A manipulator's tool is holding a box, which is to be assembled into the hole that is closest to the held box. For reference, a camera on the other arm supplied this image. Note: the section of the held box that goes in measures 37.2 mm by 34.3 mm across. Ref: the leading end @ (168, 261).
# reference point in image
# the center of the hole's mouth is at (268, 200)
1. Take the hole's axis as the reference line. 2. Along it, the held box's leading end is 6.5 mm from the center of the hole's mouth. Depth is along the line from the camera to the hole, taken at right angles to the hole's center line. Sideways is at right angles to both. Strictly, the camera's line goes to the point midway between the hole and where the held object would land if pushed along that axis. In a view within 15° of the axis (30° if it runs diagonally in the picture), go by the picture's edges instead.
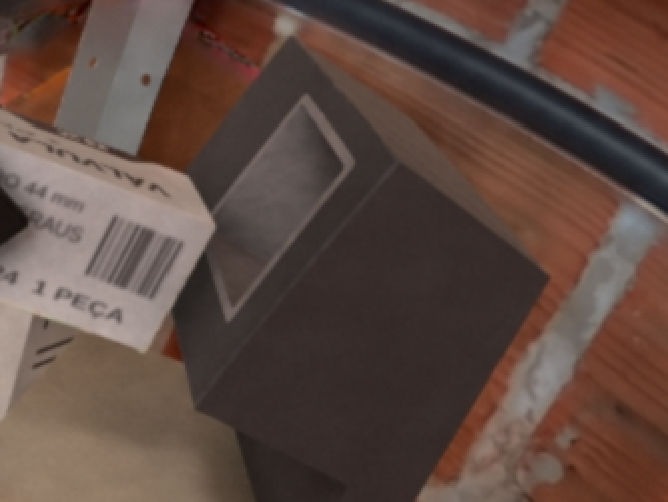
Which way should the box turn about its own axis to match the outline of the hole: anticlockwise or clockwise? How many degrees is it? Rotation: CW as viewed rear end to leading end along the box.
Clockwise, 4.9 degrees
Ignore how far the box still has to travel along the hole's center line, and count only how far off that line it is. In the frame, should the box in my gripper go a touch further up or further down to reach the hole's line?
up
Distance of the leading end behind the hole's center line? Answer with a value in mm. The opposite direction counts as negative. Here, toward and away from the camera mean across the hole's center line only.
+16.7
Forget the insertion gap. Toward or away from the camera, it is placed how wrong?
Too far away from the camera
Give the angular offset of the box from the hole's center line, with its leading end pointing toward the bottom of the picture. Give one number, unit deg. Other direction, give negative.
-5.3
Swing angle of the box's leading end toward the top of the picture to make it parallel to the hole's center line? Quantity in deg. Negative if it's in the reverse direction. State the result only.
-5.3
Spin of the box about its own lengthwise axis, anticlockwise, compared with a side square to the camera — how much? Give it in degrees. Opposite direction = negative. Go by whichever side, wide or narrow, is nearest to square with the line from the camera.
-16.7
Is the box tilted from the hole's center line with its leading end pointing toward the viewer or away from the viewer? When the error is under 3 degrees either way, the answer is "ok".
ok
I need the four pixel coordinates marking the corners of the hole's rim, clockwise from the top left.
(302, 104), (348, 168), (231, 309), (204, 227)
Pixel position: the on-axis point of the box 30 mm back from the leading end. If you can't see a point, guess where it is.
(49, 215)
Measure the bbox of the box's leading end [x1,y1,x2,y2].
[125, 176, 219, 356]
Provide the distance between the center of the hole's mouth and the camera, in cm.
22.7 cm
